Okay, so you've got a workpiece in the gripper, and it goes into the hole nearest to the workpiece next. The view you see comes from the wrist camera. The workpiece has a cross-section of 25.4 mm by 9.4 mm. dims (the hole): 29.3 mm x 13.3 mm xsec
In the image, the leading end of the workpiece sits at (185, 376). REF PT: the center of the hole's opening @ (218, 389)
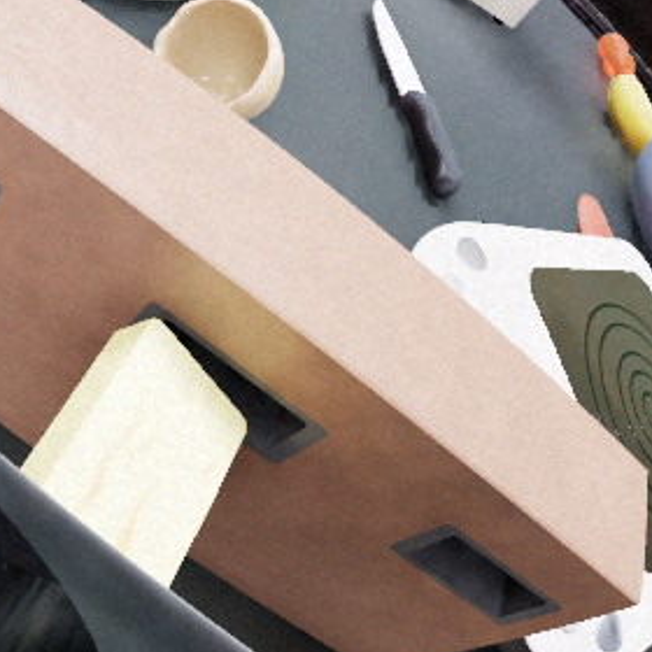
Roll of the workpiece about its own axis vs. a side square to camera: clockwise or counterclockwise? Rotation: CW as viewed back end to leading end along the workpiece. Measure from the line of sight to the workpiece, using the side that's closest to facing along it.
Clockwise

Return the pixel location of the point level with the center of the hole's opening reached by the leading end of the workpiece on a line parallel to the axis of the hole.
(192, 363)

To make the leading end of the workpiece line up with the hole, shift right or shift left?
Right

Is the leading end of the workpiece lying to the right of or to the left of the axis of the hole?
Left

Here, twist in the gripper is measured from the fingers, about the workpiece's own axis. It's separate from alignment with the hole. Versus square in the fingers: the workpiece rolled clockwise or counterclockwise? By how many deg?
11 degrees clockwise

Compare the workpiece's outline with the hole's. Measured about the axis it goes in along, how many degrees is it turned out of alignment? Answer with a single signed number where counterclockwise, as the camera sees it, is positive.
-19 degrees

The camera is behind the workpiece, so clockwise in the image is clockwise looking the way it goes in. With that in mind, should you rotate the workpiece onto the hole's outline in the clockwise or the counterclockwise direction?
Rotate it in the counterclockwise direction.

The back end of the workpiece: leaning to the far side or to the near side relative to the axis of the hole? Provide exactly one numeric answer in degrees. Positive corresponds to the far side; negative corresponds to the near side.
0

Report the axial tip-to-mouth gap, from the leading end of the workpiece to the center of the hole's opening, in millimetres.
2.9

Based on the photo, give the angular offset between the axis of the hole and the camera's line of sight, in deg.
54

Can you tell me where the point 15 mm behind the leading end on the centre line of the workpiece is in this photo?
(144, 447)

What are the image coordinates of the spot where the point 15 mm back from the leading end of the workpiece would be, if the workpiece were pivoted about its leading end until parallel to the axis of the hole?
(144, 447)

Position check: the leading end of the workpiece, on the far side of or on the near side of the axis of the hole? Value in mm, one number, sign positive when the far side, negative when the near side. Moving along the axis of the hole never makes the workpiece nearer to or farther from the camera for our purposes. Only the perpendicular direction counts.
-3.0
